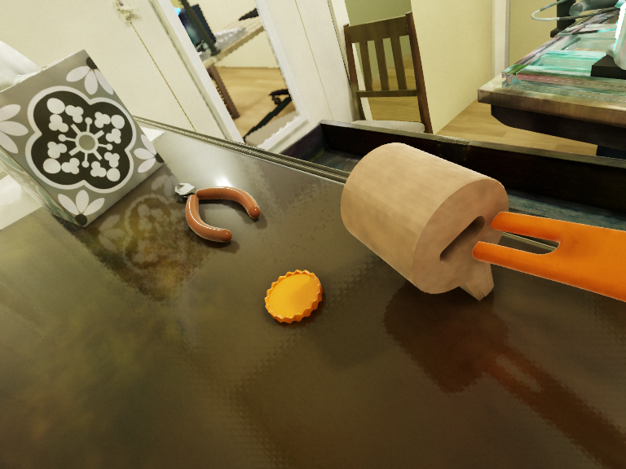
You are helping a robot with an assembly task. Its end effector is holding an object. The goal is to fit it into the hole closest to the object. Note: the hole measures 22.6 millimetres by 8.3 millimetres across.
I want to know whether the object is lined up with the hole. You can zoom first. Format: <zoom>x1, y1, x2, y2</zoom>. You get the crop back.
<zoom>370, 120, 600, 350</zoom>
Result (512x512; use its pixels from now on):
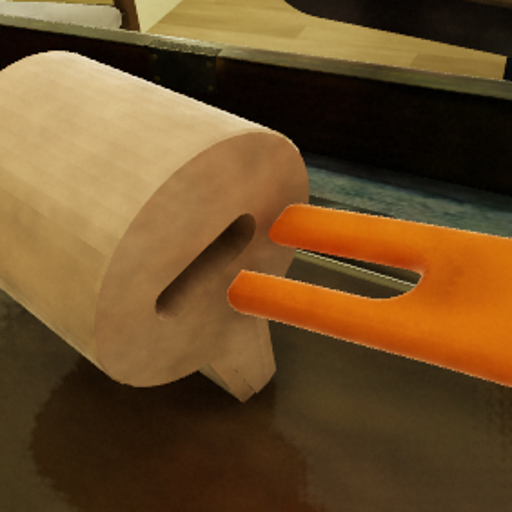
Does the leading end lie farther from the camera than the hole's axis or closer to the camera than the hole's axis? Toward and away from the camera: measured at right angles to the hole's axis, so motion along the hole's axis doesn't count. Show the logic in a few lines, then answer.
Leading end at (258,255), hole at (206,267)
Gap along the axis ≈ 3.5 mm
Pushed straight in, it lands at (240,245)
Its miss has a component of 15.9 px farther from the camera
Scale that way ≈ 3.31 px/mm
Offset = 15.9 / 3.31 = 4.8 mm
=> farther
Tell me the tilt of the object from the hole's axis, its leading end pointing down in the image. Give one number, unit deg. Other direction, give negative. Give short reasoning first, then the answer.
Leading end at (258,255)
30 mm back along its center line: (463,300)
If it were straight, that would be at (445,355)
The difference has a component of 57.5 px up in the image
At about 7.9 px/mm, that's 57.5 / 7.9 = 7.3 mm
Its back end leans asin(7.3 / 30) = 14° that way, so its leading end points down in the image
=> 14
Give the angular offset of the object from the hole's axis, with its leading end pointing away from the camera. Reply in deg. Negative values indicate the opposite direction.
7
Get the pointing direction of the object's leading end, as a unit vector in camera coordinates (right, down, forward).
[-0.48, -0.19, 0.86]
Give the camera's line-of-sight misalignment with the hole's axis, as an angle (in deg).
59 degrees
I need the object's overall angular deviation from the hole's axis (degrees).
16 degrees
